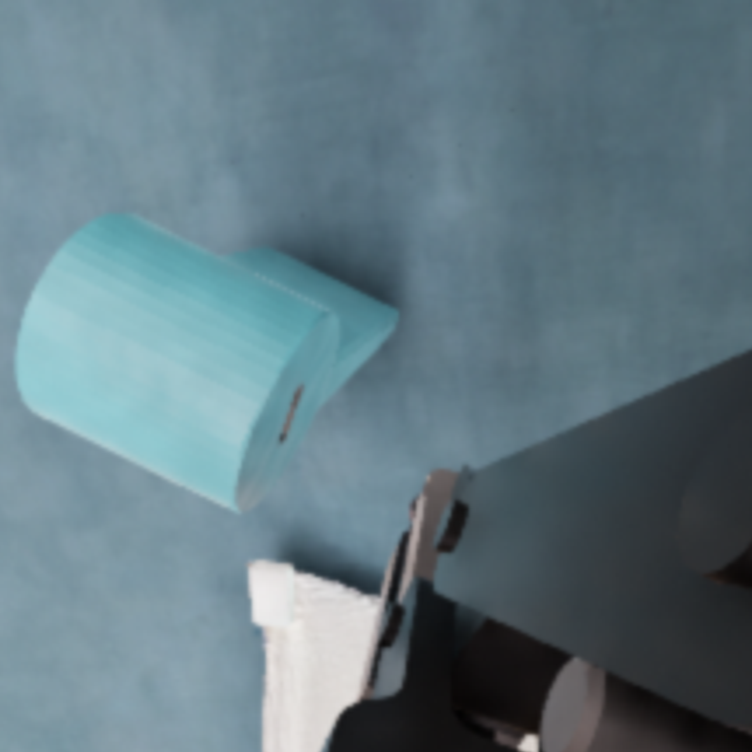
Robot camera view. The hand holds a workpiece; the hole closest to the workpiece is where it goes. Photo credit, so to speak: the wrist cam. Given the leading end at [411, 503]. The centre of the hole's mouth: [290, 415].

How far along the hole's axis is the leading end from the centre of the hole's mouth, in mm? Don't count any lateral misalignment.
25.2 mm
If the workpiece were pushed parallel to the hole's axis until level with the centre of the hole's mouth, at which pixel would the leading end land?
[278, 438]
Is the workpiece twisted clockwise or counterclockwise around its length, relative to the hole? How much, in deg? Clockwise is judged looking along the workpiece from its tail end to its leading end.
Hard to tell from this view: probably between 38° clockwise and 5° clockwise. I'd look again from closer, or from another side.
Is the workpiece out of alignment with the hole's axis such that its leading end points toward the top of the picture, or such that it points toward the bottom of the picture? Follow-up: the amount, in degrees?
Down, 1°
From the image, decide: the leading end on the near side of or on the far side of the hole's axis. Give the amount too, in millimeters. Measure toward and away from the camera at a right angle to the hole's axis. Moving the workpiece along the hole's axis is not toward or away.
Can't tell exactly from this view: probably between 3.0 mm to the near side and 8.0 mm to the far side. I'd look again from closer, or from another side.
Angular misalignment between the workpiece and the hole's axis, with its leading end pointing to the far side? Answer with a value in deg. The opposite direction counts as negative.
1
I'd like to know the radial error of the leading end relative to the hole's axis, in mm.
4.5 mm
